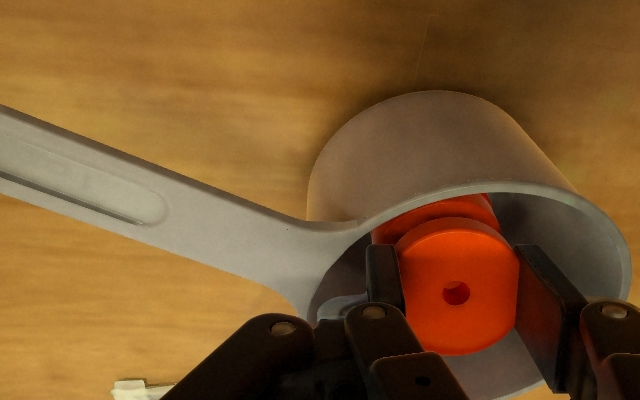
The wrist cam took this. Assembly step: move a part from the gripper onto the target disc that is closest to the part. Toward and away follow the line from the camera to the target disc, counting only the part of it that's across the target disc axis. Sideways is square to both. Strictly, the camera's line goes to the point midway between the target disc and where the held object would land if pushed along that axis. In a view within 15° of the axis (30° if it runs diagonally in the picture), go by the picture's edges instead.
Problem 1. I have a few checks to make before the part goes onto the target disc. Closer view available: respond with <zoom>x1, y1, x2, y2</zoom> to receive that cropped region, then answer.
<zoom>330, 140, 590, 400</zoom>
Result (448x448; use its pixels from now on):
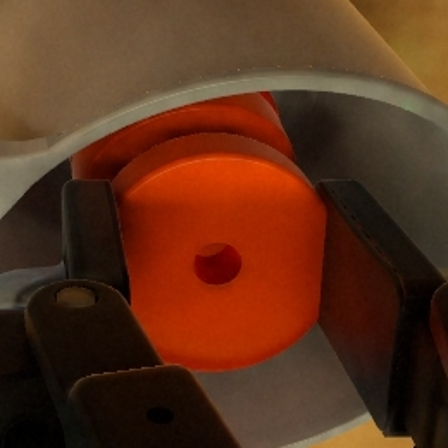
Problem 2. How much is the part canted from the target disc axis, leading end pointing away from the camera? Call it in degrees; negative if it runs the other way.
+20
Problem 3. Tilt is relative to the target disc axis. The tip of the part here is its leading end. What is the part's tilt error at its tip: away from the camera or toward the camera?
The tip is off by 20° away from the camera.
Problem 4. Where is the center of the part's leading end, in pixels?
[205, 239]
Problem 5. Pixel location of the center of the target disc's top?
[189, 194]
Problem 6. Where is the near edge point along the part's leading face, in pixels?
[169, 137]
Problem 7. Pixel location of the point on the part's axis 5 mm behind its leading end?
[210, 253]
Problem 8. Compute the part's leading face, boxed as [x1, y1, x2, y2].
[89, 130, 322, 340]
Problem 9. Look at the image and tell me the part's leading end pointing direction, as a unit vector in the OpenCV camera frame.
[0.04, -0.32, 0.95]
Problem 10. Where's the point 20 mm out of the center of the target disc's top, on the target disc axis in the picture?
[219, 281]
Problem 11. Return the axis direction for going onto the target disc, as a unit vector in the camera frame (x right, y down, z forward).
[-0.08, -0.61, 0.79]
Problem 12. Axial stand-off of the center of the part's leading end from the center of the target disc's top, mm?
11 mm
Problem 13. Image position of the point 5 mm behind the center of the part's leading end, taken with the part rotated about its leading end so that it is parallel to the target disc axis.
[213, 261]
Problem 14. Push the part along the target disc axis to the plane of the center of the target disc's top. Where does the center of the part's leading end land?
[189, 193]
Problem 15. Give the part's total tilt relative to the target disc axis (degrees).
20
